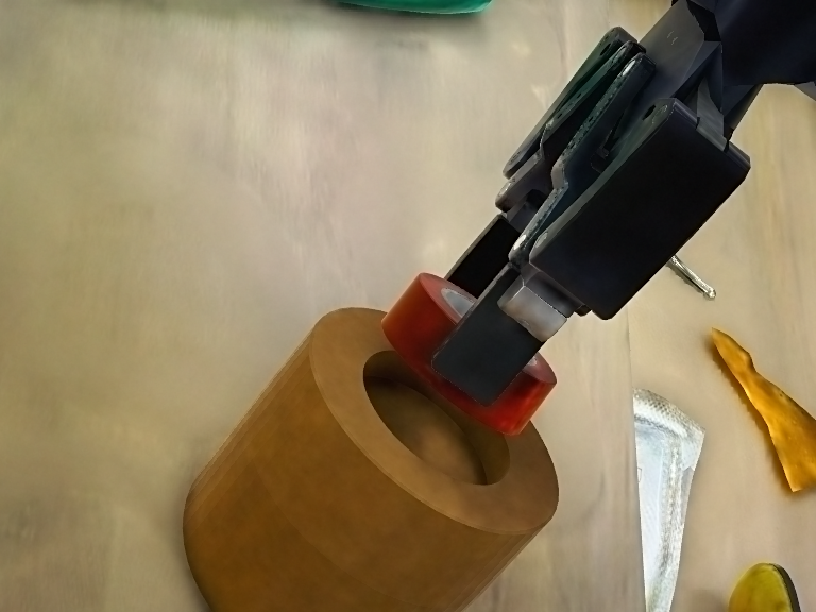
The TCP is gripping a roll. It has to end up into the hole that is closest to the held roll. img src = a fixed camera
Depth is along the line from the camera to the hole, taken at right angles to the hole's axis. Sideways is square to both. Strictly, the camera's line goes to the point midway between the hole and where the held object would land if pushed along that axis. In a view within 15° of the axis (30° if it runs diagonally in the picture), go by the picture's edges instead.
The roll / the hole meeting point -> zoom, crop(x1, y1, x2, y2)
crop(240, 210, 570, 540)
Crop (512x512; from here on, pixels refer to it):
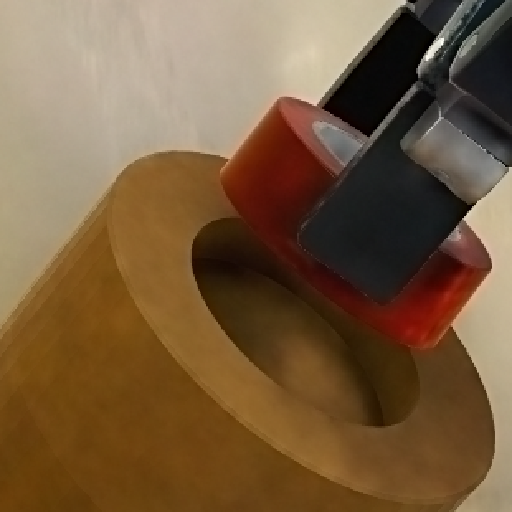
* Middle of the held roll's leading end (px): (326, 258)
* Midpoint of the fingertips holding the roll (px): (320, 238)
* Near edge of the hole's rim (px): (262, 372)
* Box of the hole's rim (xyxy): [191, 217, 419, 426]
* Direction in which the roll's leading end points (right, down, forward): [-0.62, 0.76, 0.20]
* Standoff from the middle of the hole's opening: 10.2 mm
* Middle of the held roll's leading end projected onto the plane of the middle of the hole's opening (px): (295, 294)
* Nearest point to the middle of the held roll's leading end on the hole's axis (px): (338, 283)
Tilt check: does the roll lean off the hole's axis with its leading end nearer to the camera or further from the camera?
Nearer
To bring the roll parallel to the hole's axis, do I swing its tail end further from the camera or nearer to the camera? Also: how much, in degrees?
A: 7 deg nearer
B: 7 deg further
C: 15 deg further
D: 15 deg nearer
D
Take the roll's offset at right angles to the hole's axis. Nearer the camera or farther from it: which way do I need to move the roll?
Nearer the camera.
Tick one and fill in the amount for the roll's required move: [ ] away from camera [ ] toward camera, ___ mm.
Toward camera, 4.4 mm
